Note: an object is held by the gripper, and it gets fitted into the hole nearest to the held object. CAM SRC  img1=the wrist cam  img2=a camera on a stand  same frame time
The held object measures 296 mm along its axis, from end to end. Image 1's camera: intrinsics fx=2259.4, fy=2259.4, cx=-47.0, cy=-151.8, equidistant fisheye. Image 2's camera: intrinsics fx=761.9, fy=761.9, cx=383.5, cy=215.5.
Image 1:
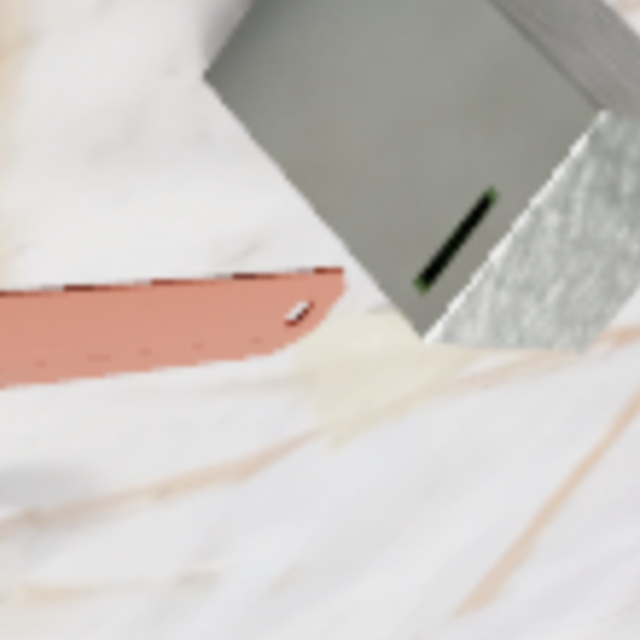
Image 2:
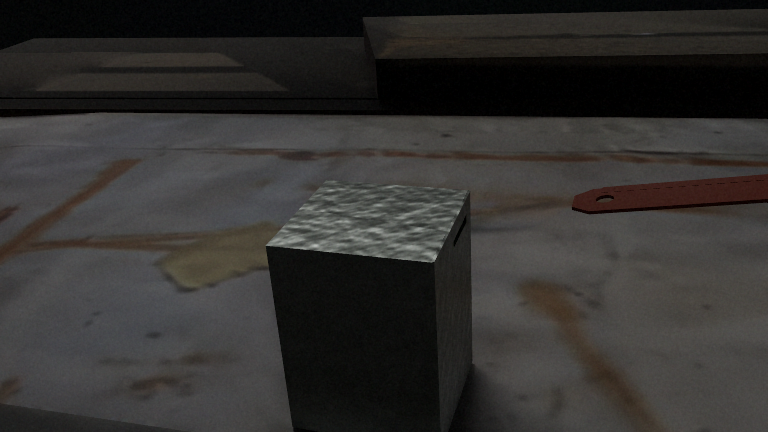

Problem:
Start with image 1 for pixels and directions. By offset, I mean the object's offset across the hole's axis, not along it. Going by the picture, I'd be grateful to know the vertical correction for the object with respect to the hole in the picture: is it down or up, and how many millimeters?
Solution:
Up, 9 mm
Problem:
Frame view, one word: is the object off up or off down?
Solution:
down
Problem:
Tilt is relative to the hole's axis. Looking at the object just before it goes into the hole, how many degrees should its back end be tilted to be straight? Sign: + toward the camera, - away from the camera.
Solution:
-9°
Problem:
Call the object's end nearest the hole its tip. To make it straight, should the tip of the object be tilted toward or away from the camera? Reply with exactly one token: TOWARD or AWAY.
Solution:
TOWARD
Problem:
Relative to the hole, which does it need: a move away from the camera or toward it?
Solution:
away
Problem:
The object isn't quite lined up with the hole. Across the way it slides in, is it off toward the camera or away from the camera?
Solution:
toward
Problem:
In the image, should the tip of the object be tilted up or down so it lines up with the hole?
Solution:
down
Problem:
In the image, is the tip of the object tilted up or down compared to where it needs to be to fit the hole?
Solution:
up
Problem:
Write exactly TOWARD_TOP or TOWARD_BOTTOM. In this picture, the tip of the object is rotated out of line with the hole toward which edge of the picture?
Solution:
TOWARD_TOP
